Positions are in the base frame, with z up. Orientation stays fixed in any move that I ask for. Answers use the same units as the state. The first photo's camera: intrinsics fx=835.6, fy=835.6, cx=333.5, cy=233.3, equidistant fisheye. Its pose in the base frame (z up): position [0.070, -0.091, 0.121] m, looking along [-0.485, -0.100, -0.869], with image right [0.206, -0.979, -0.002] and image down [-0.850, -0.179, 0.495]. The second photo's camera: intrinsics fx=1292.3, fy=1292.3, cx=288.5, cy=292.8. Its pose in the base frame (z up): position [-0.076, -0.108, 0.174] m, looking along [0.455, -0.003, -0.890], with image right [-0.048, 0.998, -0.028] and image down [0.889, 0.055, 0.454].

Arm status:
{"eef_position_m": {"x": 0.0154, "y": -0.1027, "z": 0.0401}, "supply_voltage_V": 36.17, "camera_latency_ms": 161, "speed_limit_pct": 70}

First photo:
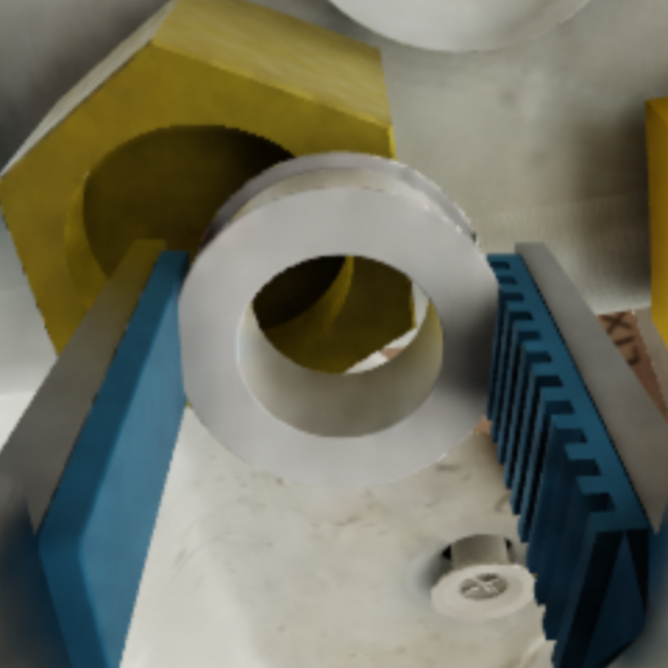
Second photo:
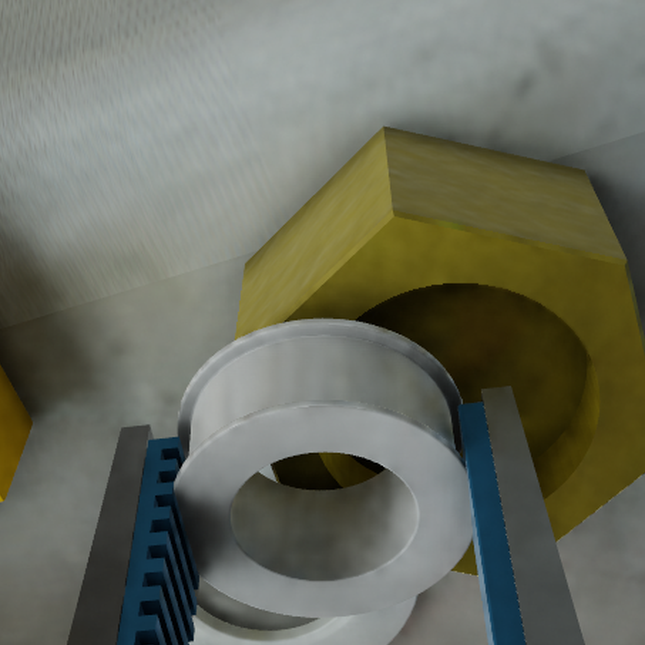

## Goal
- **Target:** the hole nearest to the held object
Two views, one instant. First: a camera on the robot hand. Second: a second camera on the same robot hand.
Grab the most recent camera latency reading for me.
161 ms
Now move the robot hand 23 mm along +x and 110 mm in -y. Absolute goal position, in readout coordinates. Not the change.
{"x": 0.0384, "y": -0.2127, "z": 0.0401}
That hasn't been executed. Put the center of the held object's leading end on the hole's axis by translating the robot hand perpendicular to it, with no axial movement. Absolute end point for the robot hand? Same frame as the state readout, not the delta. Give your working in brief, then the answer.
Now at {"x": 0.0154, "y": -0.1027, "z": 0.0401}
Move by {"x": -0.0011, "y": 0.0172, "z": 0.0000}
x: 0.0154 - 0.0011 = 0.0143
y: -0.1027 + 0.0172 = -0.0855
z: 0.0401 + 0.0000 = 0.0401
Answer: {"x": 0.0143, "y": -0.0855, "z": 0.0401}
